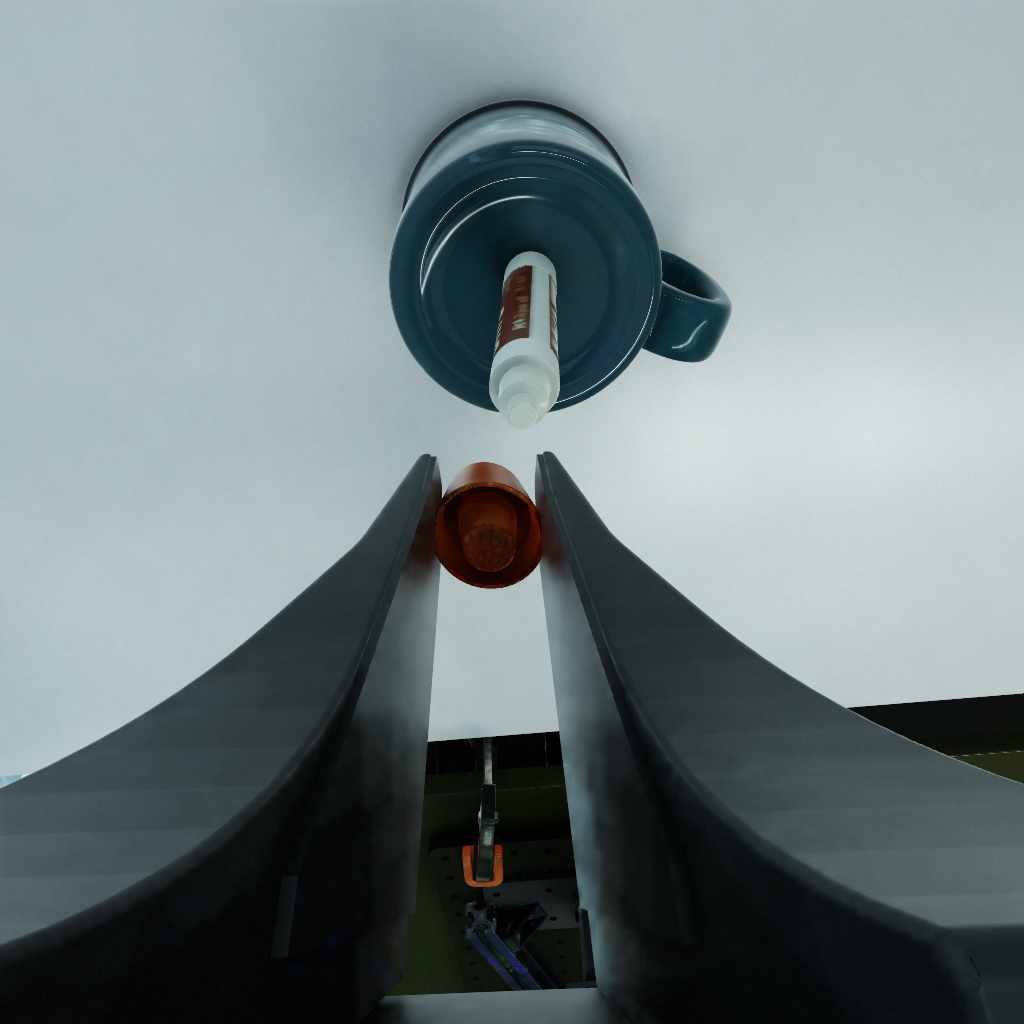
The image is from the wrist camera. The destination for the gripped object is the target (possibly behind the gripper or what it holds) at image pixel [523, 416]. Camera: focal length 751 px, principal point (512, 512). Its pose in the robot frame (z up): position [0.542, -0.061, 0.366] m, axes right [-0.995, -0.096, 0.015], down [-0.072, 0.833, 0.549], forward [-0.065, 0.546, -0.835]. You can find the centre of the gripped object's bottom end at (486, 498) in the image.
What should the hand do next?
Tilt the gripped object's rear end 14° further from the camera, pivoting on its leading end. Move the gripped object 7.8 mm to the right. Then guide it straight on.

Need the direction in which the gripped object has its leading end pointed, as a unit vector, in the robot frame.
[-0.05, 0.24, -0.97]

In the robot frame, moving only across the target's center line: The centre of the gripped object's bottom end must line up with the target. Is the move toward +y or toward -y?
-y

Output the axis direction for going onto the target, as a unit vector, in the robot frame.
[0.00, 0.00, -1.00]

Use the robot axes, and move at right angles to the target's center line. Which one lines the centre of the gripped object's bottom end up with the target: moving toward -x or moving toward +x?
-x
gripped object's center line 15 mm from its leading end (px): (483, 526)
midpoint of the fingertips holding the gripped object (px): (483, 467)
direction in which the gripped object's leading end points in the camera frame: [0.01, -0.33, 0.94]
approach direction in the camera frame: [-0.01, -0.55, 0.84]
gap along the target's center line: 31.2 mm
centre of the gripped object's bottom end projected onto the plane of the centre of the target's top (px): (488, 424)
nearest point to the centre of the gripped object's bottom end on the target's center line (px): (527, 490)
